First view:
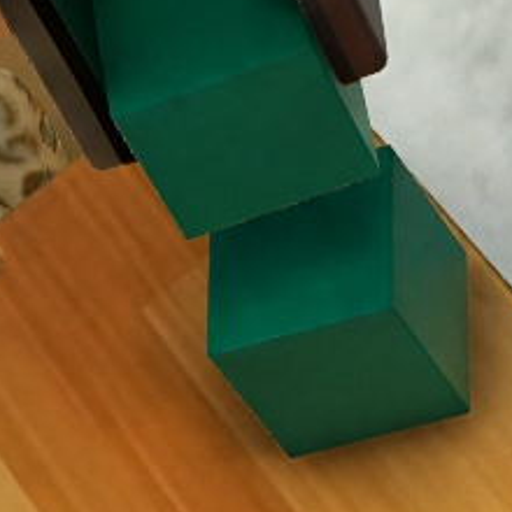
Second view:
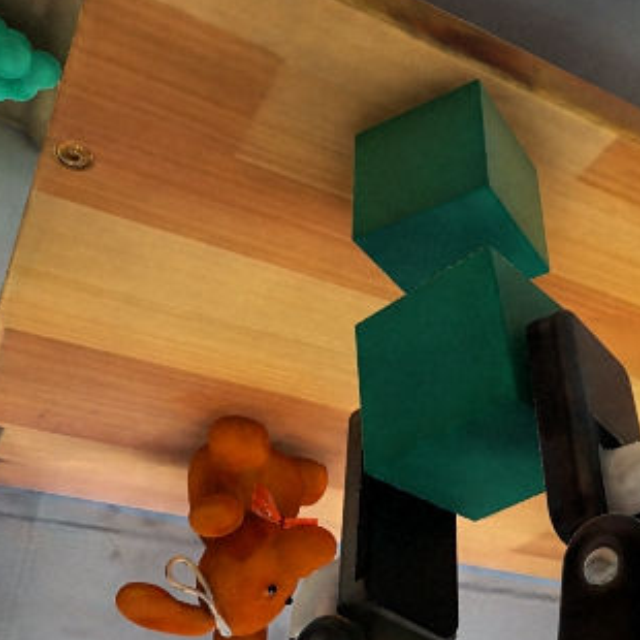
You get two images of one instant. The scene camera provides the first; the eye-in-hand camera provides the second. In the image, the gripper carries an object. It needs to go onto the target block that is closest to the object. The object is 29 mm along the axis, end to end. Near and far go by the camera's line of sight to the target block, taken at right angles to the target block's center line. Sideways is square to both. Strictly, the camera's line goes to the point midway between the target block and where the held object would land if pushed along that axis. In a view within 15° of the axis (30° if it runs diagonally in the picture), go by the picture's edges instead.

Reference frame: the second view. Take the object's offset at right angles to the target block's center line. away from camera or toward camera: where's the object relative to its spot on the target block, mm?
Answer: toward camera, 6.5 mm
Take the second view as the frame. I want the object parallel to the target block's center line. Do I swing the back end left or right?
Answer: Left
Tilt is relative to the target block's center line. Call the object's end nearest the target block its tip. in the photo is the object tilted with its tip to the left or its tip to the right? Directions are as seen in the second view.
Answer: left
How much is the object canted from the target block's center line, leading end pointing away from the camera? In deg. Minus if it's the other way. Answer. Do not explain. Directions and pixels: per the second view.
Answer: +3
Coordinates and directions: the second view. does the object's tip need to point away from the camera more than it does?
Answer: no
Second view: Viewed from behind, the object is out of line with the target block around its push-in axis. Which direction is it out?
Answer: Counterclockwise
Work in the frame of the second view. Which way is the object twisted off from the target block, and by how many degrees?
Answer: Counterclockwise, 9°
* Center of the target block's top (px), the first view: (298, 248)
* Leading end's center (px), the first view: (269, 132)
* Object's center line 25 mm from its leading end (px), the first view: (206, 22)
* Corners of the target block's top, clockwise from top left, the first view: (207, 191), (391, 140), (392, 307), (203, 357)
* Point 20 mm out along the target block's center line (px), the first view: (238, 168)
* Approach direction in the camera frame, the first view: [0.41, 0.57, 0.71]
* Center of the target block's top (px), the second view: (453, 257)
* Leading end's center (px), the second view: (469, 322)
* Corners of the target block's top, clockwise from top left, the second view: (348, 240), (488, 184), (552, 273), (426, 317)
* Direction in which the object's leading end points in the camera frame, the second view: [-0.11, -0.81, 0.58]
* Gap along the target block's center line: 20.0 mm
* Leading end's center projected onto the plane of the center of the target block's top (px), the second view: (463, 235)
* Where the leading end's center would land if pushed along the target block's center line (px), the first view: (327, 212)
